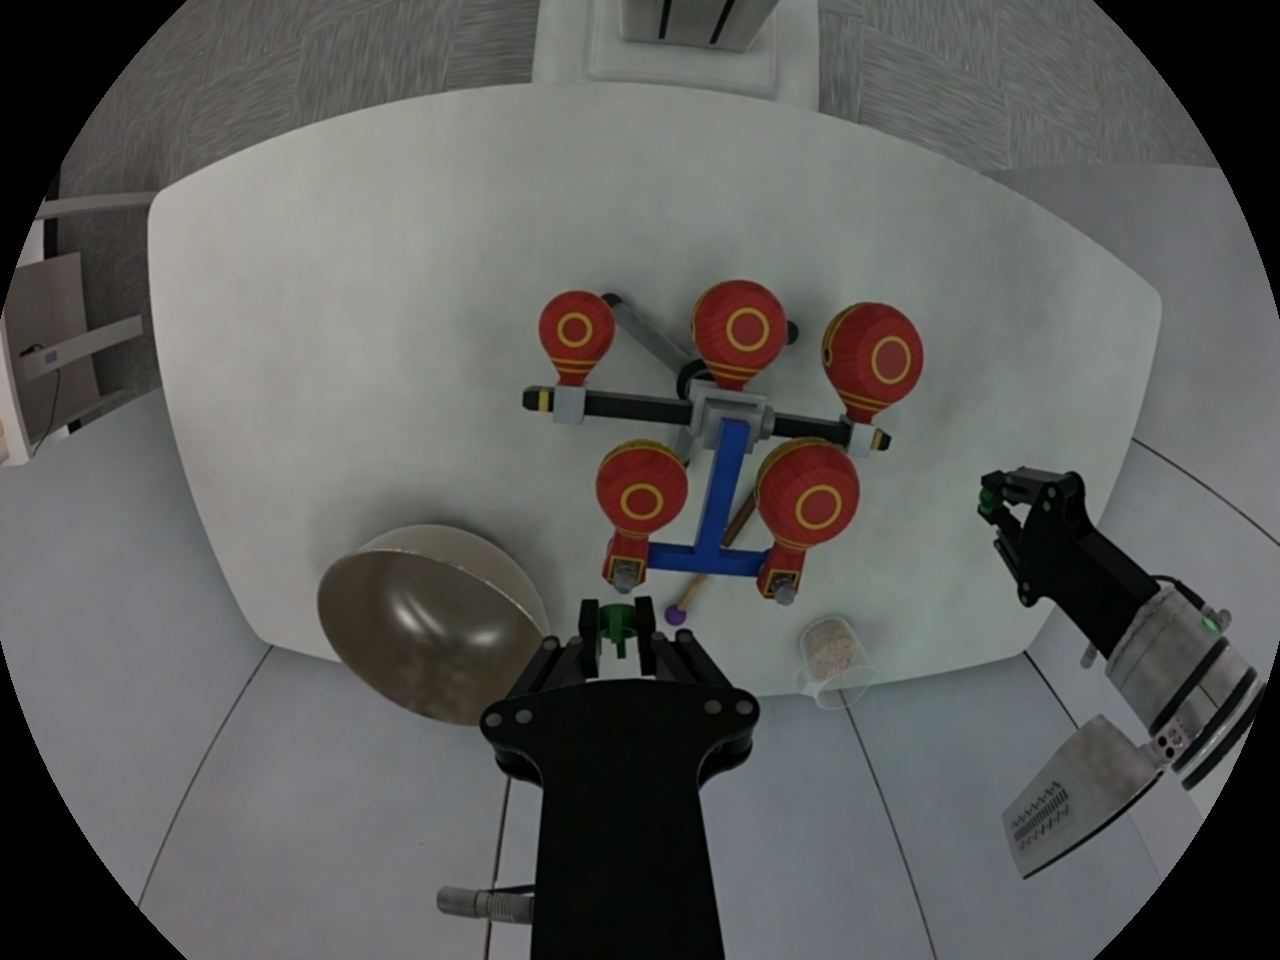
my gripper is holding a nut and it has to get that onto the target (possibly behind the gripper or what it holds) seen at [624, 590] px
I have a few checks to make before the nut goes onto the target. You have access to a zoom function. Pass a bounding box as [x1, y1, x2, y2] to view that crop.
[550, 570, 660, 680]
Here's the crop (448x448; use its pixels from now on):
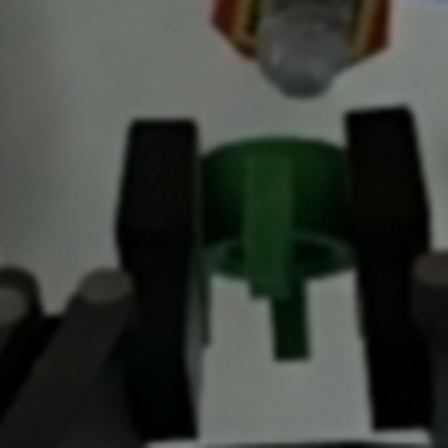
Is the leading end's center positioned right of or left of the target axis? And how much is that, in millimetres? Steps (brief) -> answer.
Leading end at [277, 163], target at [303, 85]
Gap along the axis ≈ 13.1 mm
Pushed straight on, it lands at [278, 84]
Its miss has a component of 24.8 px left
Scale that way ≈ 8.89 px/mm
Offset = 24.8 / 8.89 = 2.8 mm
Final answer: left, 2.8 mm
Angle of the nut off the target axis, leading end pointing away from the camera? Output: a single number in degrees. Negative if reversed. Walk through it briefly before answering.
Leading end at [277, 163]
10 mm back along its center line: [279, 251]
If it were straight, that would be at [276, 229]
The difference has a component of 29.1 px away from the camera
At about 6.64 px/mm, that's 29.1 / 6.64 = 4.4 mm
Its rear end leans asin(4.4 / 10) = 26° that way, so its leading end points toward the camera
Final answer: -26
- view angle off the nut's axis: 69°
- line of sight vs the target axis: 41°
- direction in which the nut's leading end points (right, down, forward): [-0.04, -0.80, 0.60]
